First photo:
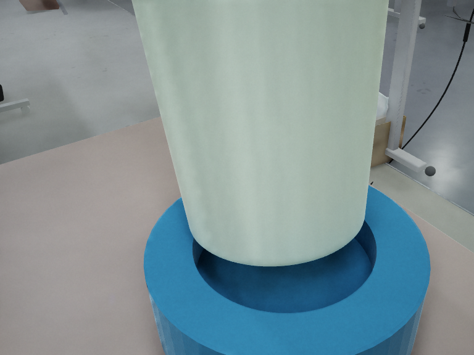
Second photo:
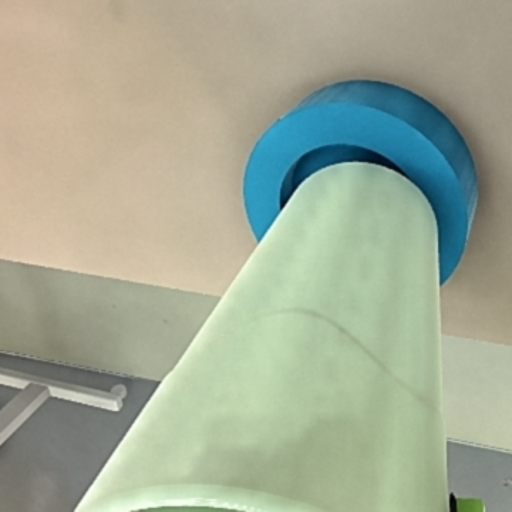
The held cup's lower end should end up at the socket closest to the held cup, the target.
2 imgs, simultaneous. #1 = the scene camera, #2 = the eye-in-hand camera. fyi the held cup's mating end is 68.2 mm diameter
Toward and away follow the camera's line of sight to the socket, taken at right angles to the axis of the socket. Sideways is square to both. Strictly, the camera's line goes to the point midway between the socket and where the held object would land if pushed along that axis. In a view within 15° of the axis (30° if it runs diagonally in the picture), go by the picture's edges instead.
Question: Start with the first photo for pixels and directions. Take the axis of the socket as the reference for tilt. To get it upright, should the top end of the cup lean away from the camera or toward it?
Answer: toward
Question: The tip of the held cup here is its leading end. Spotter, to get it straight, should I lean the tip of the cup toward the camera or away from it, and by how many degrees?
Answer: Away from the camera, 8°
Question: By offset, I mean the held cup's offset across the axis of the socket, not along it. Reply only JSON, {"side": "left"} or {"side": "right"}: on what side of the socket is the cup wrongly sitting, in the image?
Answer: {"side": "left"}
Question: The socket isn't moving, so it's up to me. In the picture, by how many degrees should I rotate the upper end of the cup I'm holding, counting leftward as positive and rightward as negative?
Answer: -3°
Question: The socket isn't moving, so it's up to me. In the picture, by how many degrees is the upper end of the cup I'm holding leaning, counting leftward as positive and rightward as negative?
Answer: 3°
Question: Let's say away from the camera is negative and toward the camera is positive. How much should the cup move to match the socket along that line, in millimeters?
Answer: +7 mm
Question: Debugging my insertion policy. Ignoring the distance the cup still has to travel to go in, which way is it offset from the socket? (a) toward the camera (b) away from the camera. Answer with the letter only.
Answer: b
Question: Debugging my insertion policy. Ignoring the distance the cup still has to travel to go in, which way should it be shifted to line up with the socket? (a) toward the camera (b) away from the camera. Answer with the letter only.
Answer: a
